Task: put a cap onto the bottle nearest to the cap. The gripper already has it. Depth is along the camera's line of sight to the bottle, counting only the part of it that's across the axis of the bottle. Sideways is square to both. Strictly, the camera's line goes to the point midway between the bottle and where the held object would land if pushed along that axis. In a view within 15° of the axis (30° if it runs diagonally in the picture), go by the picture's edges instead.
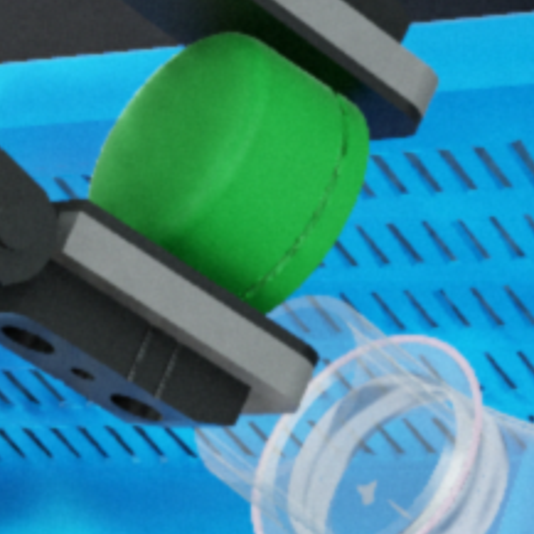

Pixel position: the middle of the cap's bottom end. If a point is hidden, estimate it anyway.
(276, 213)
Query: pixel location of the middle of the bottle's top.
(280, 388)
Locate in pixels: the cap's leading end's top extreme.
(354, 104)
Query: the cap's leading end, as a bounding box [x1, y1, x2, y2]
[186, 99, 370, 330]
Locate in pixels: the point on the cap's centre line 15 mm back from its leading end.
(180, 147)
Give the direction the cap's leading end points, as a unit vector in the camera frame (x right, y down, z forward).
[0.70, 0.48, 0.53]
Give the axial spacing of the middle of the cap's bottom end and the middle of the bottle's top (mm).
11 mm
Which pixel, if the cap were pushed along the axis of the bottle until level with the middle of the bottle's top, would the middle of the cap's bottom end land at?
(335, 263)
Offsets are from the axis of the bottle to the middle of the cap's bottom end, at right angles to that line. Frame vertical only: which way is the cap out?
Toward the top
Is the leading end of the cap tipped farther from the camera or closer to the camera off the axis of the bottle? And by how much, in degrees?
Closer, 10°
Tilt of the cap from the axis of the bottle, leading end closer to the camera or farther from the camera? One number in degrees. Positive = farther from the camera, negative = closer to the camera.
-10
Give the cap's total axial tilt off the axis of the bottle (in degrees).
11°
